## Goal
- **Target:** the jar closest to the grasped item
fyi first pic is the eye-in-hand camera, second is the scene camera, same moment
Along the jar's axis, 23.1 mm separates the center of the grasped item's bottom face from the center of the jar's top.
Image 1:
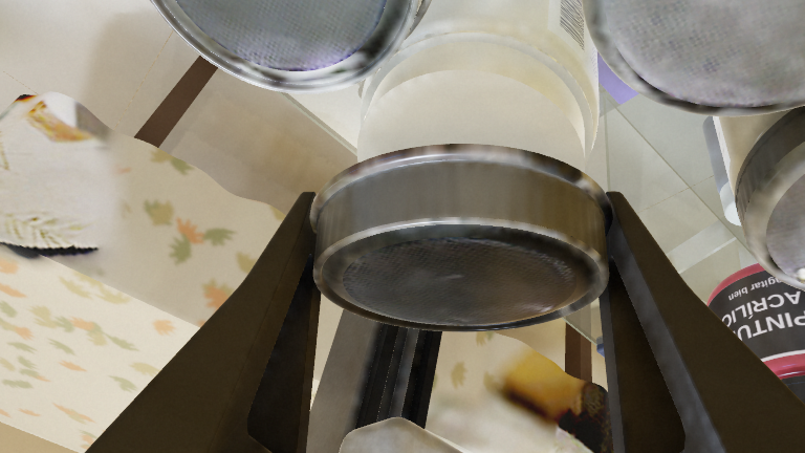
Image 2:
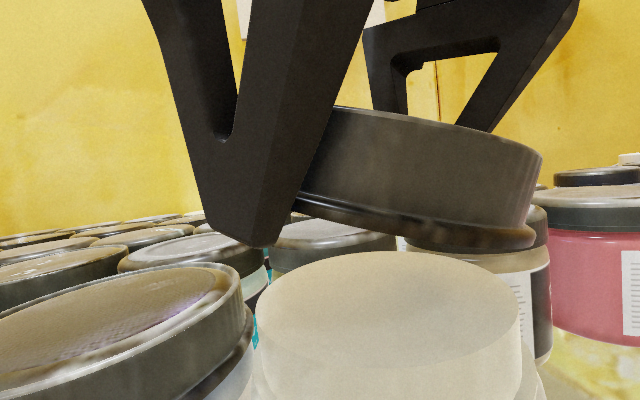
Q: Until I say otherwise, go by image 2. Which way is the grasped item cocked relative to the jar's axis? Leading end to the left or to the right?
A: Left
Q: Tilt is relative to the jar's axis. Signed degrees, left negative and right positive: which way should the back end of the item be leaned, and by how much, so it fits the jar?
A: -18°
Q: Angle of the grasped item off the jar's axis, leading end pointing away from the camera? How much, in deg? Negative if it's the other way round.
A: 1
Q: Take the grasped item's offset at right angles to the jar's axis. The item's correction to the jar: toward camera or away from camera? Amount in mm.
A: Toward camera, 1.0 mm.
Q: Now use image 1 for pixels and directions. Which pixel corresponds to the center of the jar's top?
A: [466, 169]
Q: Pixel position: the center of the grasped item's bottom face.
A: [457, 229]
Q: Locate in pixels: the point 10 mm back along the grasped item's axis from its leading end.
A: [457, 267]
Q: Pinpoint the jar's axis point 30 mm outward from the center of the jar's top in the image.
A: [450, 252]
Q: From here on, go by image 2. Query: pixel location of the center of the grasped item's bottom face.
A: [363, 197]
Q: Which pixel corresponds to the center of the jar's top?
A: [374, 285]
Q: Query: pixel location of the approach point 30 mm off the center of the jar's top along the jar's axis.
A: [362, 170]
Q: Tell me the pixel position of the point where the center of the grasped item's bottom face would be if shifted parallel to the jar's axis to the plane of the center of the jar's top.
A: [372, 284]
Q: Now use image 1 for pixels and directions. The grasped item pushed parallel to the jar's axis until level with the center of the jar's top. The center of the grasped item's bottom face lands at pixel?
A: [469, 166]
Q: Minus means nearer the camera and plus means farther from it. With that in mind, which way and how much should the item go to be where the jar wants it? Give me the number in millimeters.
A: +0.9 mm
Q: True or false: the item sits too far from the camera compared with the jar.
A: False
